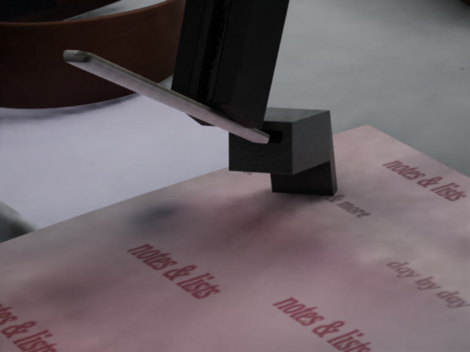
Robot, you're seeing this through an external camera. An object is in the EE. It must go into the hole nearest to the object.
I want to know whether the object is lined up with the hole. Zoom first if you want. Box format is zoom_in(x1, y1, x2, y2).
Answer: zoom_in(210, 110, 310, 210)
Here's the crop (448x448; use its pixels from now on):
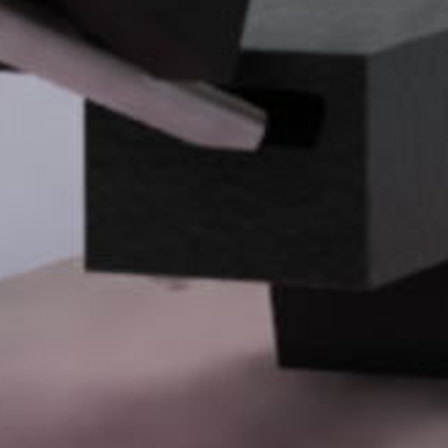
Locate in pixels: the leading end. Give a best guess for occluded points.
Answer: x=235, y=129
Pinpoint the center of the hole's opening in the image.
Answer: x=273, y=117
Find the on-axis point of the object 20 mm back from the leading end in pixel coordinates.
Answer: x=137, y=86
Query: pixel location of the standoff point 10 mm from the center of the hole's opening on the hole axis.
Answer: x=225, y=133
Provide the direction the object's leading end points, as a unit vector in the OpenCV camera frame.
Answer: [0.40, 0.15, 0.90]
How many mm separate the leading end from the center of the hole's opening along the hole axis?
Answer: 6.4 mm
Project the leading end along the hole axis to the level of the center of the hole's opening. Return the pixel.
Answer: x=265, y=119
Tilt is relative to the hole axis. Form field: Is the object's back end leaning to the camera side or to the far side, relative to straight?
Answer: The back end leans 5° to the camera side.
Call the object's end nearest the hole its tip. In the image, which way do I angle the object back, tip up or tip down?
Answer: Tip up
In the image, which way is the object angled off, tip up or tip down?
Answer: Tip down
